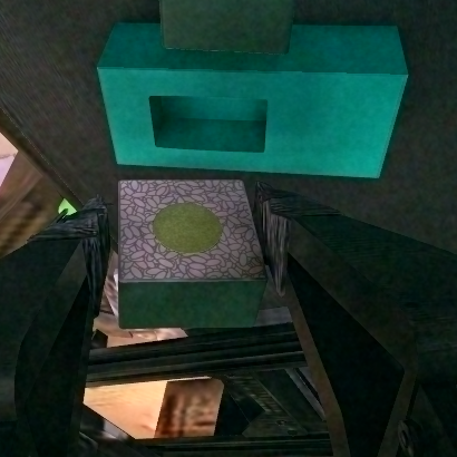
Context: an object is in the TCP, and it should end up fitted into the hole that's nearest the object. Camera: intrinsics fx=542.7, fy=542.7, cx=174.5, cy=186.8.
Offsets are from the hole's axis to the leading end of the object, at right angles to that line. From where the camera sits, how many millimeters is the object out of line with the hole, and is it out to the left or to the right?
4.8 mm, to the left

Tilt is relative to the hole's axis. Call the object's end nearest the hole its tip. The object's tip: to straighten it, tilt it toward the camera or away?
Toward, by 5°.

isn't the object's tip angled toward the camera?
no

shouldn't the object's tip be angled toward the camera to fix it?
yes

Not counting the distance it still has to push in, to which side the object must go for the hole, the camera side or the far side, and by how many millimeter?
To the camera side, 3.1 mm.

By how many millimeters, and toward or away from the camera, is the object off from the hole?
3.1 mm away from the camera.

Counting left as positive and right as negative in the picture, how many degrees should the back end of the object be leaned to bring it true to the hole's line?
12°

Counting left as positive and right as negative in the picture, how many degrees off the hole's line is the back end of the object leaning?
-12°

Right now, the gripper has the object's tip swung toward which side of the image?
Left

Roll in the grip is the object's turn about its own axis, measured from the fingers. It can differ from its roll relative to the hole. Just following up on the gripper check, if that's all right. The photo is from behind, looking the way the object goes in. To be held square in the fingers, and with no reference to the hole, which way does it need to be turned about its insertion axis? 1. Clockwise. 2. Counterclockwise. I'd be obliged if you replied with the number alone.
2

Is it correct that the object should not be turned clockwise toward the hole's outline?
Yes

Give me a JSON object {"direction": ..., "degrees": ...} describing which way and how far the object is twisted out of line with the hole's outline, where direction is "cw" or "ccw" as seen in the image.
{"direction": "cw", "degrees": 8}
